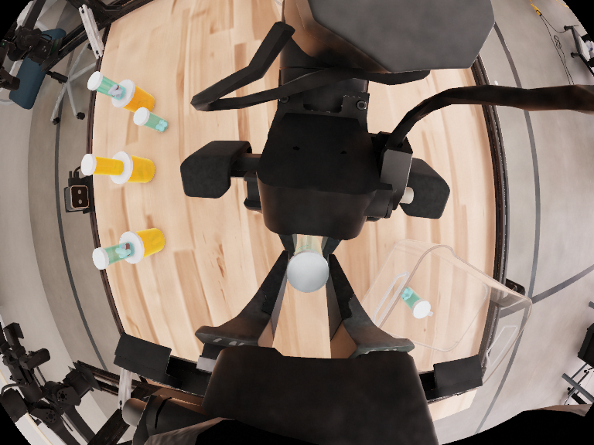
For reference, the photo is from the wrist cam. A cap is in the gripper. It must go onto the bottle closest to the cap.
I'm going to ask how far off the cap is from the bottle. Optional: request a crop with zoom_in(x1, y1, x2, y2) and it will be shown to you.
zoom_in(270, 220, 370, 320)
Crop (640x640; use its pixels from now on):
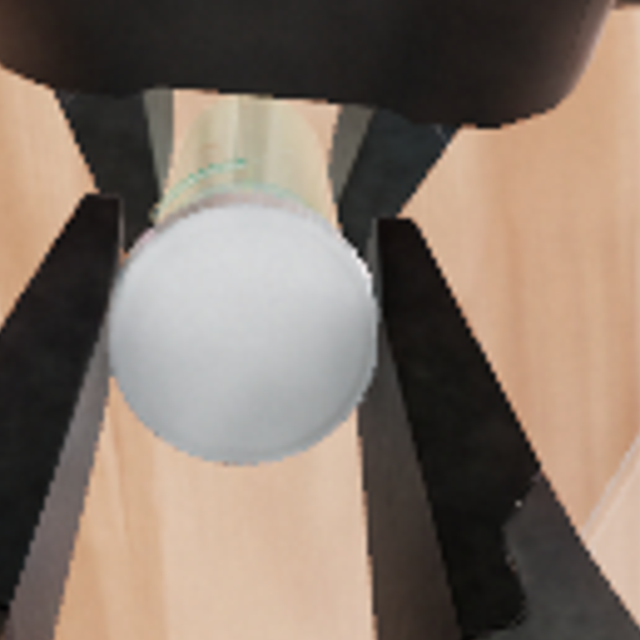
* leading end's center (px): (242, 321)
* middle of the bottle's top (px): (245, 281)
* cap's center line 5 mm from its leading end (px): (243, 334)
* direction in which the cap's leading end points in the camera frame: [0.03, -0.06, 1.00]
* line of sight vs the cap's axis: 15 degrees
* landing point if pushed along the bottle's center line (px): (242, 268)
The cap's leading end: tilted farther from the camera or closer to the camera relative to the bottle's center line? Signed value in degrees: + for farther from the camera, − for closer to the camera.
+3
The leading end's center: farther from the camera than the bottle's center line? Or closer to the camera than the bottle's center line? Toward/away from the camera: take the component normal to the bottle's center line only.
closer
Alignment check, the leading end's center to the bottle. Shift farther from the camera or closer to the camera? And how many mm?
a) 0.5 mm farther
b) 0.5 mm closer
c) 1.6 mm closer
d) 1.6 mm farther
d
